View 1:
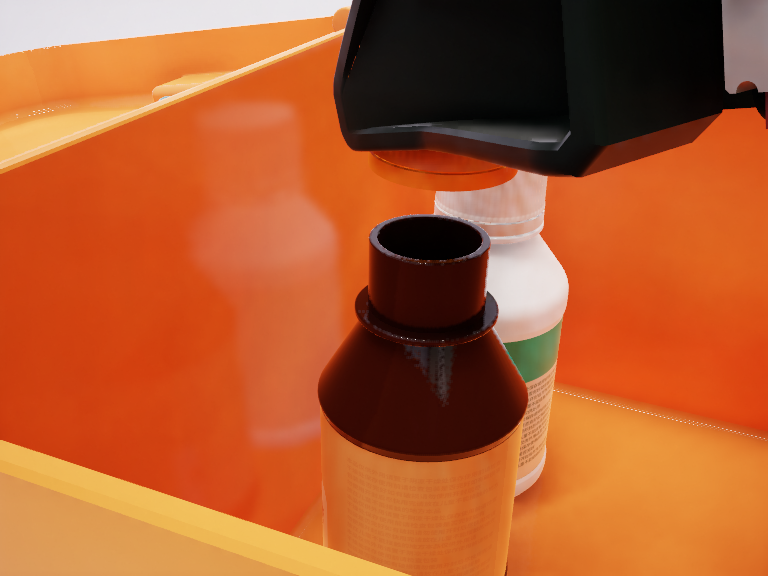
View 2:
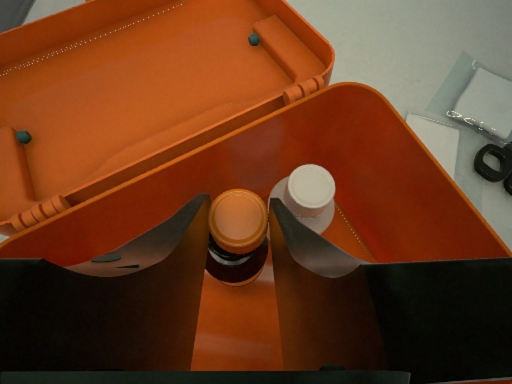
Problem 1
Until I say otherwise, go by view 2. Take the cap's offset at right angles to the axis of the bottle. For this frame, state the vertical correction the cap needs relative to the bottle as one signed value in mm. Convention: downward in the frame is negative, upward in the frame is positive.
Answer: -3 mm
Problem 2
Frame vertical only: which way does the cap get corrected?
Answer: Toward the bottom
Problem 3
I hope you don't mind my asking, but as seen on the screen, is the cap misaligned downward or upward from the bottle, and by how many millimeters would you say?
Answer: Upward, 3 mm
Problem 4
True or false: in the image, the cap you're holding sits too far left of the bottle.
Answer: False
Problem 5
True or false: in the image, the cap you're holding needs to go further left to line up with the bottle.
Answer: True
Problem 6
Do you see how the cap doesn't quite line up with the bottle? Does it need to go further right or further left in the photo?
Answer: It needs to go further left.
